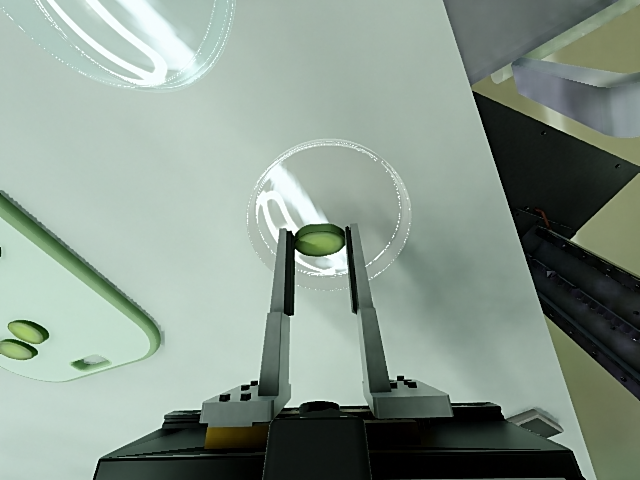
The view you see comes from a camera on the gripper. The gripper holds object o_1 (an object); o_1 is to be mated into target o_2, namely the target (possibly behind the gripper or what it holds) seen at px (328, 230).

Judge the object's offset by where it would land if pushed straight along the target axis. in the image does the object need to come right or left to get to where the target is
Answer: right
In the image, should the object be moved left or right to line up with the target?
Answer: Right
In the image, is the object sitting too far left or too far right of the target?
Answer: Left
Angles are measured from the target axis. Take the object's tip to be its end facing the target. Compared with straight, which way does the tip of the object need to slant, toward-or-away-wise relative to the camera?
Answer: Away from the camera
